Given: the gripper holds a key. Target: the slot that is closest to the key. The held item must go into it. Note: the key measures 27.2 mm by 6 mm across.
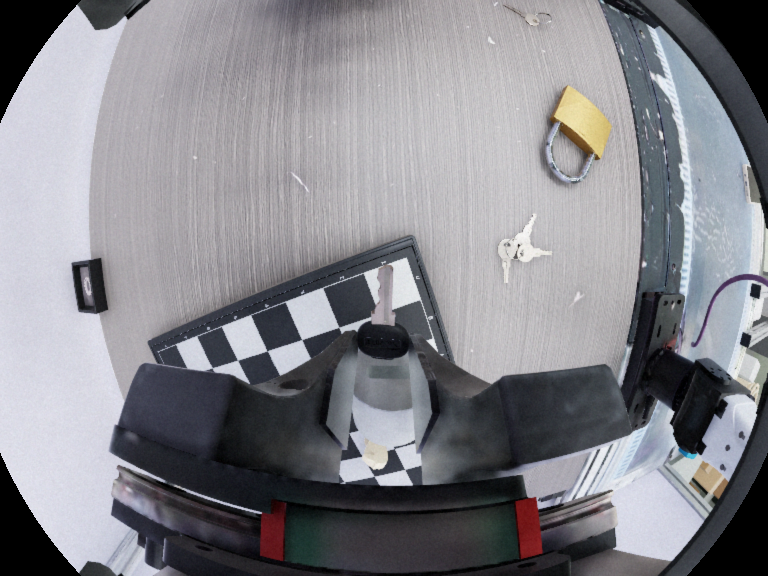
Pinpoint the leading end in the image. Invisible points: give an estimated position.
(382, 355)

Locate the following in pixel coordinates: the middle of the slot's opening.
(392, 372)

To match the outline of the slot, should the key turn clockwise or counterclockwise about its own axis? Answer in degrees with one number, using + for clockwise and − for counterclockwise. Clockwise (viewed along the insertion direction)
-4.7

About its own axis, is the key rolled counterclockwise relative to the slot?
No

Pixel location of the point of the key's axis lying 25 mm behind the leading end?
(383, 327)

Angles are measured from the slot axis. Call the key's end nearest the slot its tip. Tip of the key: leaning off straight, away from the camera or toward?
Away

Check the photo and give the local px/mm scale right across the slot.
1.7

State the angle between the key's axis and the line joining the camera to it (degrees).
32.0 degrees

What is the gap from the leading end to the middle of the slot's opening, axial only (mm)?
14 mm

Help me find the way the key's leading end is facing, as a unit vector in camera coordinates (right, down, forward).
[-0.01, 0.71, 0.70]

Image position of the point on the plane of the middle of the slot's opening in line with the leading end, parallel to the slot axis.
(382, 371)

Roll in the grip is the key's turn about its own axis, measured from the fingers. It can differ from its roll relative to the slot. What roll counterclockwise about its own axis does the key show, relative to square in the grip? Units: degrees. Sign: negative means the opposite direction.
-5.1
